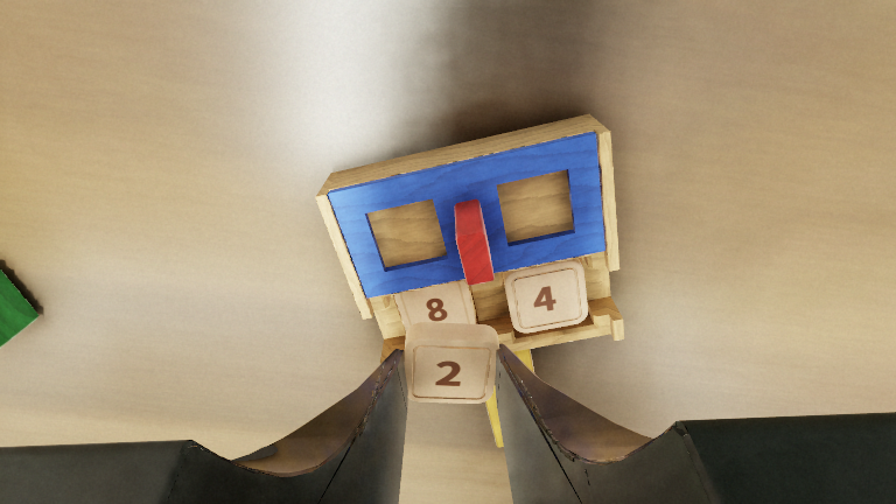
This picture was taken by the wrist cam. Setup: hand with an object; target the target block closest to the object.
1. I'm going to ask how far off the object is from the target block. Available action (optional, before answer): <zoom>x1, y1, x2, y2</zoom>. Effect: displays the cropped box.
<zoom>340, 180, 560, 400</zoom>
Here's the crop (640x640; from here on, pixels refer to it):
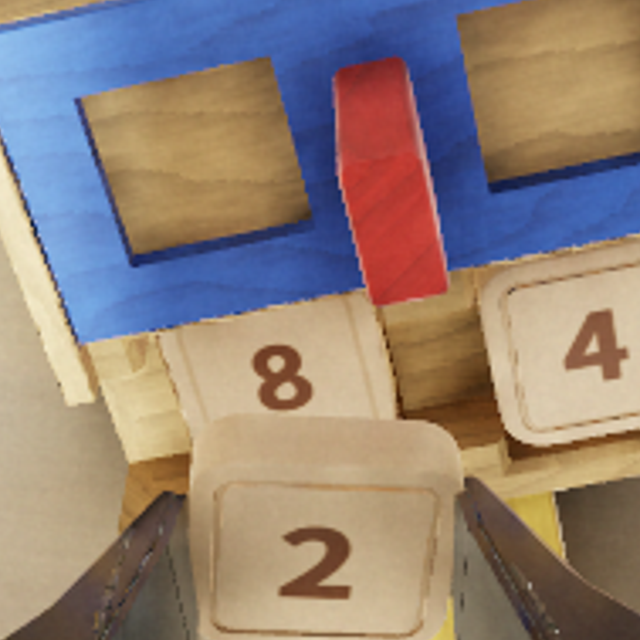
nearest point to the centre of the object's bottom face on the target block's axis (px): (274, 547)
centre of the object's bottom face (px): (321, 510)
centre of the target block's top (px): (279, 377)
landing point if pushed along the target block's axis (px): (318, 342)
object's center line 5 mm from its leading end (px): (321, 544)
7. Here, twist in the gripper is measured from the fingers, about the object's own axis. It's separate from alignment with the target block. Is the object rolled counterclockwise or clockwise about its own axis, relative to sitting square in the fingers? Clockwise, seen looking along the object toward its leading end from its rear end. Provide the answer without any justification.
clockwise
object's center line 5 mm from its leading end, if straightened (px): (321, 541)
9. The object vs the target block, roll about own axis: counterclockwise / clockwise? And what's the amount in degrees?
clockwise, 17 degrees
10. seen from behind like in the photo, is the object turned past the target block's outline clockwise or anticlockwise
clockwise
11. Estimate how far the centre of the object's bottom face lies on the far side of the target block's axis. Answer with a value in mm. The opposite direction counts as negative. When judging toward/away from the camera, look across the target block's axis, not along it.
-5
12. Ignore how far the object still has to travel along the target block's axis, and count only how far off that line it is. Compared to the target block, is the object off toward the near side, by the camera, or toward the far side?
Toward the near side, 5 mm.
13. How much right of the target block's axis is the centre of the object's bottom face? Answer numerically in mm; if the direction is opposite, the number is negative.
+5
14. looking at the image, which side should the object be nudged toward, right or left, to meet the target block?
left
